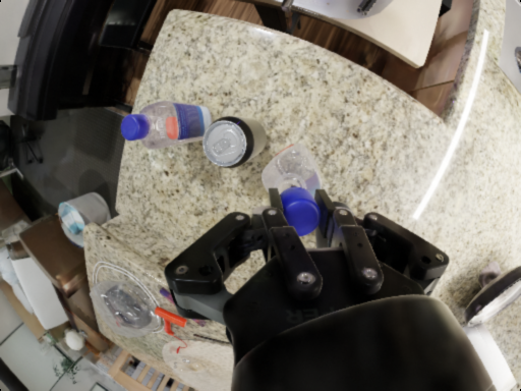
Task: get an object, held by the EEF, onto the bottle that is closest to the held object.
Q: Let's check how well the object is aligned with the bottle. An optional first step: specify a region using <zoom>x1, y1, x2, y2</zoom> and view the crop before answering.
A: <zoom>250, 150, 360, 260</zoom>
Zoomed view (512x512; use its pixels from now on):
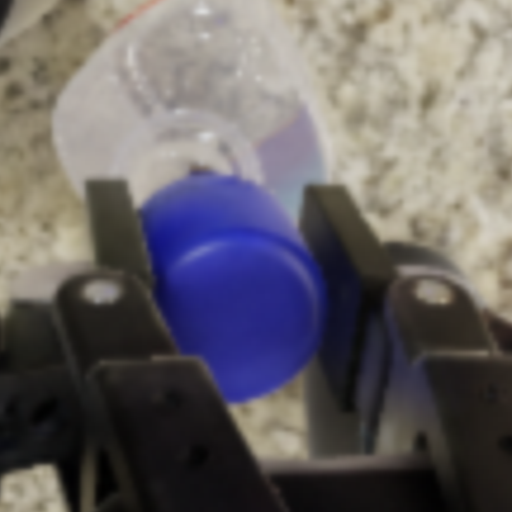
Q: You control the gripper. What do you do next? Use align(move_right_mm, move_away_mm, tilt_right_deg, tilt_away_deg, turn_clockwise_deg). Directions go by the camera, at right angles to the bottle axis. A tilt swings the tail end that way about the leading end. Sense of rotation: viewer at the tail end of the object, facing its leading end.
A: align(-6.4, 3.5, -13, -4, 0)
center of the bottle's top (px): [180, 211]
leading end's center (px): [208, 258]
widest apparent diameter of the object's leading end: 184 px
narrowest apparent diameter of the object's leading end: 163 px
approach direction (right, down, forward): [0.18, -0.30, 0.93]
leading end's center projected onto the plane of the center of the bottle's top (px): [214, 199]
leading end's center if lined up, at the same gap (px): [167, 272]
